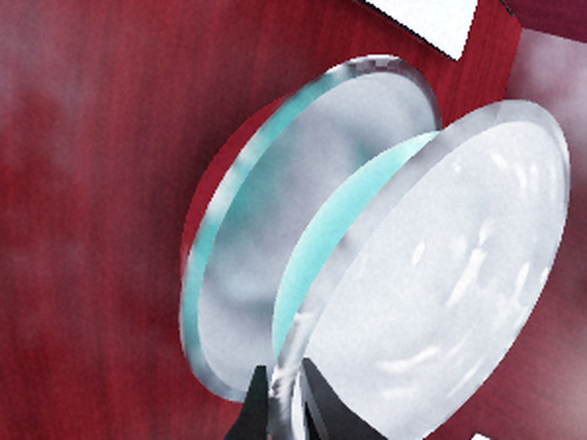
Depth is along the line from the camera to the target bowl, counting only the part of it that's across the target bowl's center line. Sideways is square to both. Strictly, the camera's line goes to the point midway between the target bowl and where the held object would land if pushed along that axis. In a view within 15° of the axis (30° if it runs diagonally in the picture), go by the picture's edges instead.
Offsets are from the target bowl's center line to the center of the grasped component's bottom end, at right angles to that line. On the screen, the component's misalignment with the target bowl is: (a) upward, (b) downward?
(a) upward
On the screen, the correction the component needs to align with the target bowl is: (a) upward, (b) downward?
(b) downward
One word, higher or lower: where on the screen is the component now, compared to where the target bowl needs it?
higher
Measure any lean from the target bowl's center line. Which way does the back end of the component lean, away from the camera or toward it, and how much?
Toward the camera, 12 degrees.
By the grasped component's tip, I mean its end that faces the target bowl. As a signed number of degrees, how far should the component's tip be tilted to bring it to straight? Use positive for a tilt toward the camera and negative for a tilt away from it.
+12°
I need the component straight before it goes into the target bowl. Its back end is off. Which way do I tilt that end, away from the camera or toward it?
Away from the camera.
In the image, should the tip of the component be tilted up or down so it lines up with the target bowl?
down
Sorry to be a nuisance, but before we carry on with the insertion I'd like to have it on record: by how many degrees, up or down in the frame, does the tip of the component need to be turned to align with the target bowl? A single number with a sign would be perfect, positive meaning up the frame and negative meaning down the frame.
-5°
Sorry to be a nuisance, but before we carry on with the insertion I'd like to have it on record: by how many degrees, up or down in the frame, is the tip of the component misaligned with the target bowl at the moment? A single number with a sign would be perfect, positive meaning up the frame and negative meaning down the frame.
+5°
